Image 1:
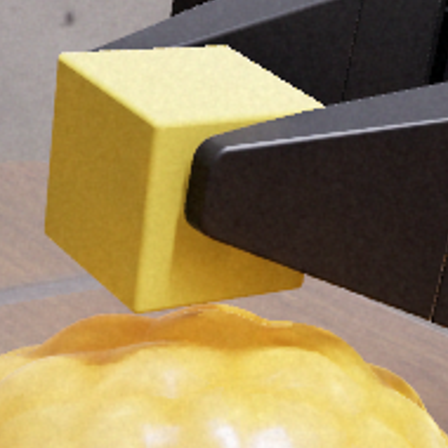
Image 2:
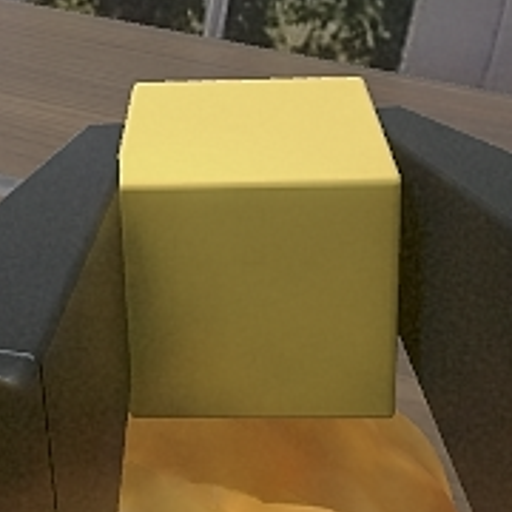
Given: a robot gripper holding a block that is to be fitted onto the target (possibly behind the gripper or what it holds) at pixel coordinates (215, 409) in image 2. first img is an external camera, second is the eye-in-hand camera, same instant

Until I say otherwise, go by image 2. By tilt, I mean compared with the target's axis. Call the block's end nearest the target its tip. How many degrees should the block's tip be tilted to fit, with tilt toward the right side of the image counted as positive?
-12°
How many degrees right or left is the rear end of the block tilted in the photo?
12° left.
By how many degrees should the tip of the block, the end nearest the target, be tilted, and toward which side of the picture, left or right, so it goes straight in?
12° to the left
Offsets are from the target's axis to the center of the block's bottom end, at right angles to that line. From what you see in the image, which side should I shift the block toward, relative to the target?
The left
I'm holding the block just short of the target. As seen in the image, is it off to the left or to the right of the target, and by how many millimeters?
To the right, 3 mm
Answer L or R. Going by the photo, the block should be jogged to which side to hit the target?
L
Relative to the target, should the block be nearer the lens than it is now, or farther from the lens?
Nearer
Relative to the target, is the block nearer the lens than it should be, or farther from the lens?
Farther
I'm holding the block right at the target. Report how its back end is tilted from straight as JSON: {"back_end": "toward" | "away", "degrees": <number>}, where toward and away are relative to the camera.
{"back_end": "toward", "degrees": 5}
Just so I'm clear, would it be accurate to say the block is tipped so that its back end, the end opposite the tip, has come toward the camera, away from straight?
Yes
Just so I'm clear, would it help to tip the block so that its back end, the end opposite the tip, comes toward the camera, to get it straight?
No
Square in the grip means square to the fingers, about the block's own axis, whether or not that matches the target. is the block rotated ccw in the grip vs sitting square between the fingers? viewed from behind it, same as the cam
no
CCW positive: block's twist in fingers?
-5°
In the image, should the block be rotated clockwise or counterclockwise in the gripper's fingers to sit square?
counterclockwise
